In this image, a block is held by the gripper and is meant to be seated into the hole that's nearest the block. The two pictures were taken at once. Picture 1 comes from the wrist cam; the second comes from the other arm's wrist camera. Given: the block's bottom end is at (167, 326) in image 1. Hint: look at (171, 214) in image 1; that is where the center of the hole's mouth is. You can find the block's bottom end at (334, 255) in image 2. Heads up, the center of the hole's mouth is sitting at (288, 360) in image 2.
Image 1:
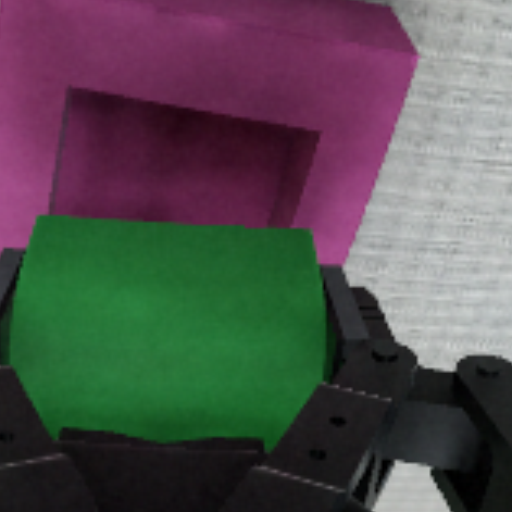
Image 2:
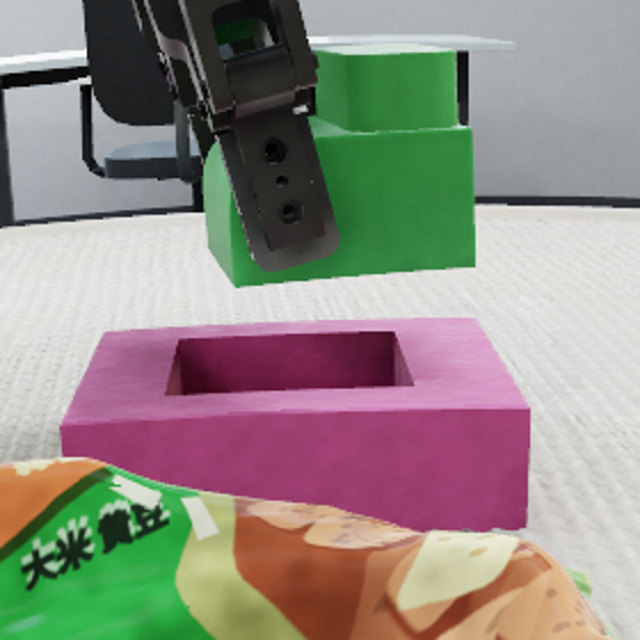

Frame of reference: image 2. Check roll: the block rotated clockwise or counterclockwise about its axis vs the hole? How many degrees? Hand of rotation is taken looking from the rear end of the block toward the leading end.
8 degrees counterclockwise
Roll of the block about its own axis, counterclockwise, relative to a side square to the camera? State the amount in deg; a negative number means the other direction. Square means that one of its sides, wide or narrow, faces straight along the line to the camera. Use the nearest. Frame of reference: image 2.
10
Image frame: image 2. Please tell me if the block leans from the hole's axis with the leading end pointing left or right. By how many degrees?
2 degrees right
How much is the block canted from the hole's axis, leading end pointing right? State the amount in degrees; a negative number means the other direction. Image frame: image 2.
2
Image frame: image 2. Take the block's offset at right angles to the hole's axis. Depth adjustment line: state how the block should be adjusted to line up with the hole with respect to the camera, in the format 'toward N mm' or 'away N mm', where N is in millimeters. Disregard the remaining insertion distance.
toward 3.1 mm
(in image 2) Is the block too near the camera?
No
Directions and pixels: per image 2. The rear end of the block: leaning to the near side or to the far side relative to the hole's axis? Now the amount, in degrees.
1 degree to the near side
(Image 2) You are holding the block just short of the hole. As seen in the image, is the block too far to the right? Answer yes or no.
Yes
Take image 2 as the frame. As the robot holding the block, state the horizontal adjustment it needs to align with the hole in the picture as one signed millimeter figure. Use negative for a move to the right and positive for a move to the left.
+13.5 mm
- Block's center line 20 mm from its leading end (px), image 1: (164, 383)
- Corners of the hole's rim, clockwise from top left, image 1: (66, 85), (322, 131), (258, 319), (37, 281)
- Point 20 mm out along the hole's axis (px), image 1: (168, 260)
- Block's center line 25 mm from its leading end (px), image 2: (328, 167)
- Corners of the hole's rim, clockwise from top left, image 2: (178, 339), (395, 330), (415, 386), (163, 396)
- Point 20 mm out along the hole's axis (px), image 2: (285, 291)
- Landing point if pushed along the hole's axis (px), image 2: (336, 355)
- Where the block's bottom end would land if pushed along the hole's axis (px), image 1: (171, 254)
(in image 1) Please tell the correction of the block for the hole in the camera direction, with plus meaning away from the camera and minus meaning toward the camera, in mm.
-13.8 mm
